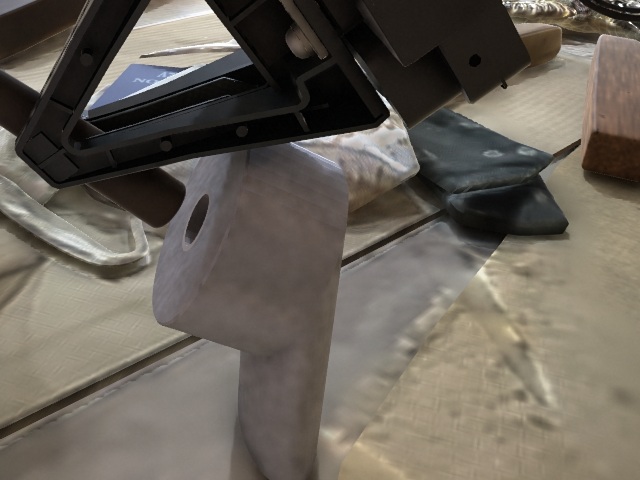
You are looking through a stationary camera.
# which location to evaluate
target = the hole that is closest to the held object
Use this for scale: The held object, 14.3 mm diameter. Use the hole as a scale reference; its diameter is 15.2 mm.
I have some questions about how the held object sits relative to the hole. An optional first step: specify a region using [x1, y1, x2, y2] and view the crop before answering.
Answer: [100, 120, 260, 280]
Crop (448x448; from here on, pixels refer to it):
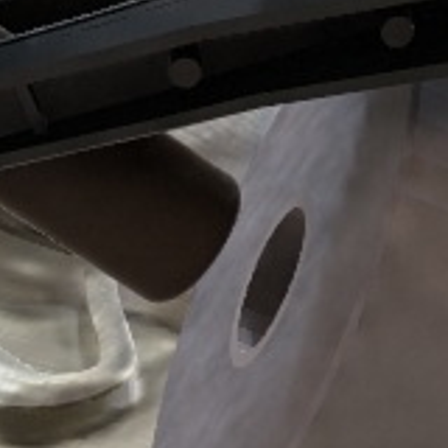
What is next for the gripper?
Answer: Tilt the held object's rear end 11° toward the bottom of the picture and 6° away from the viewer, pivoting on its leading end. Shift the held object 0.6 mm toward the bottom of the picture and 4.1 mm away from the viewer. Then push it straight in.
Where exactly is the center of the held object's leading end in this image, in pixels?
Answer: [202, 246]
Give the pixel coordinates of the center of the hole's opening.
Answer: [270, 279]
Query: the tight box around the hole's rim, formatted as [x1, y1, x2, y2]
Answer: [237, 207, 305, 352]
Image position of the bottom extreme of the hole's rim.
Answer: [241, 352]
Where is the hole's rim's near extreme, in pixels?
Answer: [289, 287]
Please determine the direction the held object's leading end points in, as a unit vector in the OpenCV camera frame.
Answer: [0.72, 0.51, 0.48]
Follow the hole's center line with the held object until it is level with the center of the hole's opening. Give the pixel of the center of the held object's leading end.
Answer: [282, 277]
